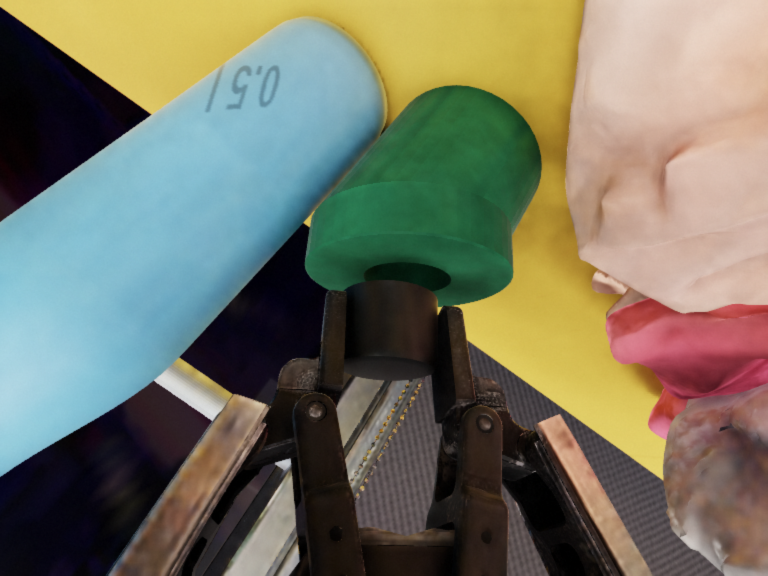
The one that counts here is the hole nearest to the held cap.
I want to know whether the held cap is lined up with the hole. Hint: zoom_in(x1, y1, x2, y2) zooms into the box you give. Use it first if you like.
zoom_in(250, 170, 510, 430)
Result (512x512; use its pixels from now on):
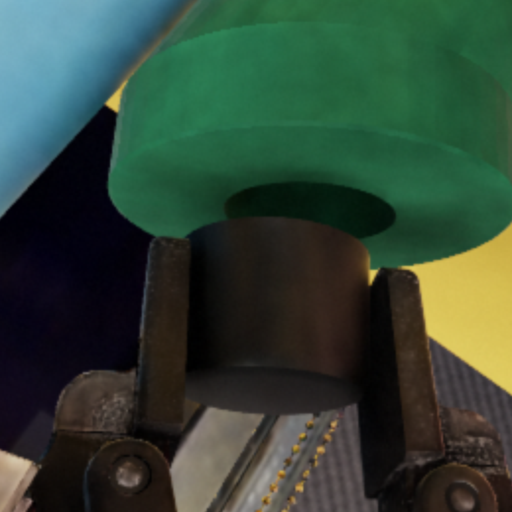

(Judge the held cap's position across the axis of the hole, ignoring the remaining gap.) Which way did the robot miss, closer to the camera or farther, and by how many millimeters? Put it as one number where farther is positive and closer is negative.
-16.9 mm

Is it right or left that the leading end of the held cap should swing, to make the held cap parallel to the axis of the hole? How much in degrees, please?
Right, 1 degree

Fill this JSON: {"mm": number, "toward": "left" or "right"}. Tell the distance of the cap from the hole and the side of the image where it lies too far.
{"mm": 6.9, "toward": "left"}

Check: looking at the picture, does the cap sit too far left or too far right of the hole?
Too far left

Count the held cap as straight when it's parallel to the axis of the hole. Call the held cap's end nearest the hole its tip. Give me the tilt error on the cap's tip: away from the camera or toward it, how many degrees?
Away from the camera, 5°

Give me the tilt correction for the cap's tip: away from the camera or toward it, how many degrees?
Toward the camera, 5°
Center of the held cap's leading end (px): (273, 257)
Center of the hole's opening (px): (309, 215)
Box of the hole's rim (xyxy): [223, 181, 396, 242]
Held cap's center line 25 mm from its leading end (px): (268, 382)
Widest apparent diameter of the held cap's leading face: 191 px
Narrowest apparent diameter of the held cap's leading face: 73 px
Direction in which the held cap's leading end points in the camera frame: [0.05, -0.91, 0.41]
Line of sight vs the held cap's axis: 67 degrees
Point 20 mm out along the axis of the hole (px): (304, 302)
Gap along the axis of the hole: 15.6 mm
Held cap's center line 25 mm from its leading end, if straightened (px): (265, 384)
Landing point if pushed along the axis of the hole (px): (278, 184)
